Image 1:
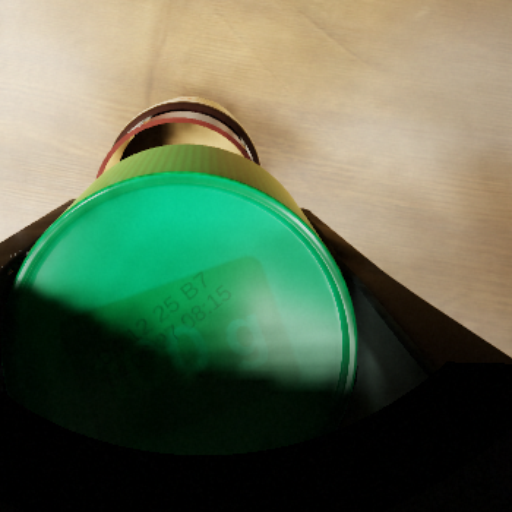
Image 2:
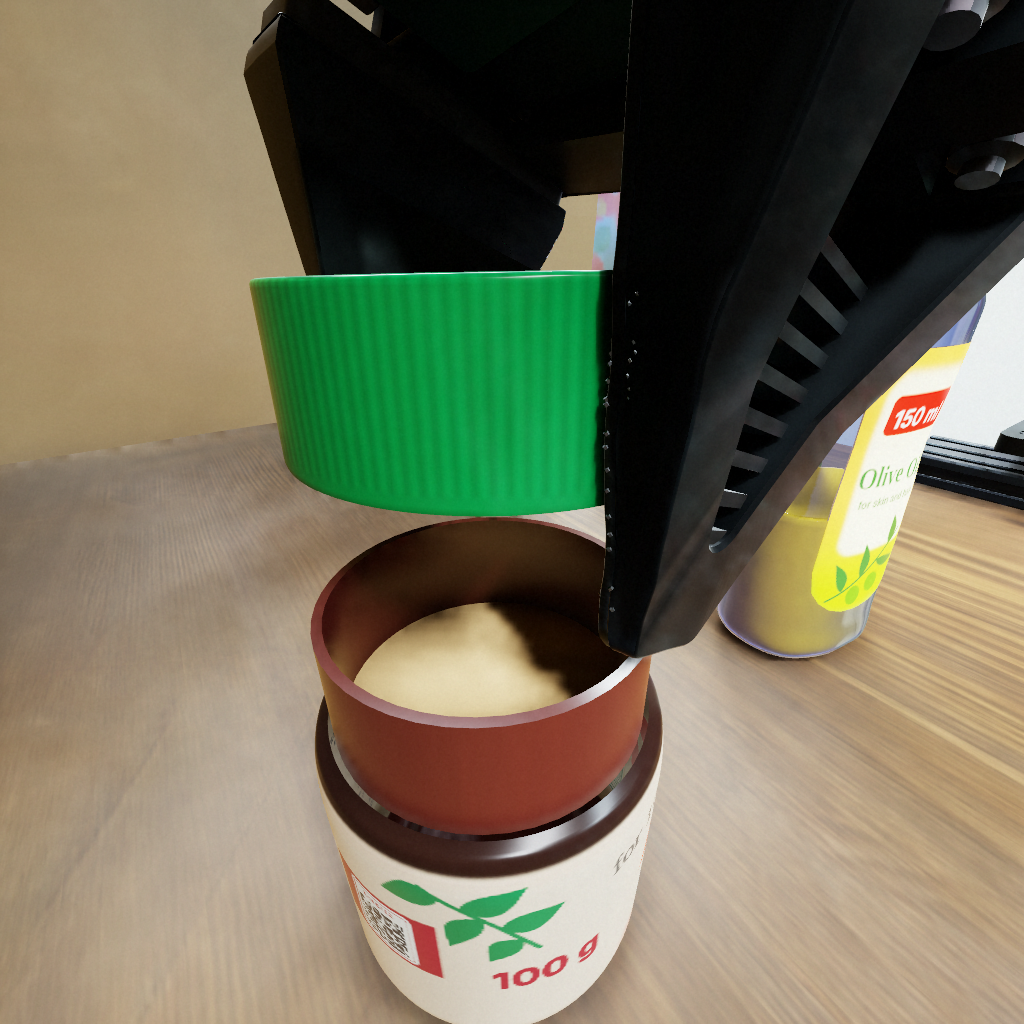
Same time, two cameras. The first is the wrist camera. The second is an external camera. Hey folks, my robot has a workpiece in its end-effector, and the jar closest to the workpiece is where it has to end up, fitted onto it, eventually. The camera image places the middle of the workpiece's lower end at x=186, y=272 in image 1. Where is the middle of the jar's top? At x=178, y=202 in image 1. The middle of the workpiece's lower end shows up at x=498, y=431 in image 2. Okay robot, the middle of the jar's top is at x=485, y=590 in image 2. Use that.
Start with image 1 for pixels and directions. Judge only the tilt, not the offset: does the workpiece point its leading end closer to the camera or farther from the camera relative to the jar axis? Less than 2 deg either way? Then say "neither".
neither

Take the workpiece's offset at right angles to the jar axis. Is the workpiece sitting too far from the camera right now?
Yes

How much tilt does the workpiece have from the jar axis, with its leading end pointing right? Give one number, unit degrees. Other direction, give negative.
0
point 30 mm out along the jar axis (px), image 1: x=167, y=248
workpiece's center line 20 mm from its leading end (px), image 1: x=181, y=333
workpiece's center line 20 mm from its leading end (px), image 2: x=494, y=305
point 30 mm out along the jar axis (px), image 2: x=478, y=426
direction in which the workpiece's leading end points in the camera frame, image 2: [0.02, 0.90, 0.43]
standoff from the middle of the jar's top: 26.5 mm
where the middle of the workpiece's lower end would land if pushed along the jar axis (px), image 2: x=502, y=563
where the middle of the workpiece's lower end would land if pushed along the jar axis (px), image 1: x=191, y=226
